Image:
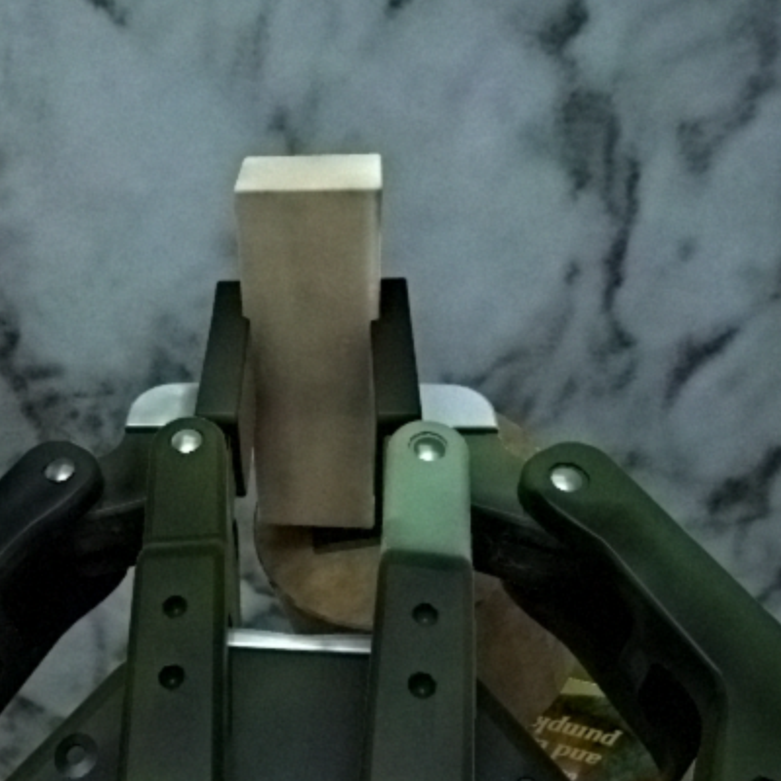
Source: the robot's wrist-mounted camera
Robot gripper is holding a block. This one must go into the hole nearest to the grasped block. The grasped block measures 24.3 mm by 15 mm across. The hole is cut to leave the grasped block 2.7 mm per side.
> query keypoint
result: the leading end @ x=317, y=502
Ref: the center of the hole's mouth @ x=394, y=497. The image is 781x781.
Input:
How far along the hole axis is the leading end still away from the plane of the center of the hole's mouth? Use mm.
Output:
6 mm
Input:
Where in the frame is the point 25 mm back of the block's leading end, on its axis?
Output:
x=315, y=412
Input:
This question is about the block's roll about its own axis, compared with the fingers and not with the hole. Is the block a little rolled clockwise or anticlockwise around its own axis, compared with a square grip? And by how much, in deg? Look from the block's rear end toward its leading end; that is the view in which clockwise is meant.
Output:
1.8° clockwise
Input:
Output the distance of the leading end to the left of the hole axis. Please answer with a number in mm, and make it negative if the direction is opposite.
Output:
16
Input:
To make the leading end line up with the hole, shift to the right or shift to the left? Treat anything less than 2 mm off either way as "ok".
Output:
Right
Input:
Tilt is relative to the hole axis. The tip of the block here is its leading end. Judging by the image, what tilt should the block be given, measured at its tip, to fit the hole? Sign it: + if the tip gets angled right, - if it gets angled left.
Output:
15.2°
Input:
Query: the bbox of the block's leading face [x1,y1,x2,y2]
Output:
[258, 477, 374, 530]
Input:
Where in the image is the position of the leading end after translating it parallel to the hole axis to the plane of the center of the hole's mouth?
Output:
x=324, y=519
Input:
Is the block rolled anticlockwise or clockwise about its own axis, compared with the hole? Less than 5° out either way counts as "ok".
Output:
ok
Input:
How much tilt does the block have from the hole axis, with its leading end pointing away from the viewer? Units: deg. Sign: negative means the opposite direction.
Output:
-1.6
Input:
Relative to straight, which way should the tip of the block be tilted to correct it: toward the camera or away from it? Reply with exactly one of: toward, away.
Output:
away
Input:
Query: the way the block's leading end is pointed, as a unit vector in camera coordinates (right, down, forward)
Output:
[0.08, 0.84, 0.54]
